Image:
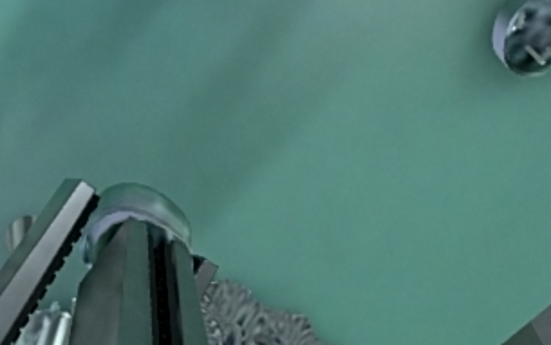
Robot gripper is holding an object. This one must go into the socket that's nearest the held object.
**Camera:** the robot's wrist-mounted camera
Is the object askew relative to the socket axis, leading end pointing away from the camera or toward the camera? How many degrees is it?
away, 1.6°
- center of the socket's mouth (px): (134, 253)
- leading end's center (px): (143, 258)
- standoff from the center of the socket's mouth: 1.7 mm
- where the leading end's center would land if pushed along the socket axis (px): (143, 254)
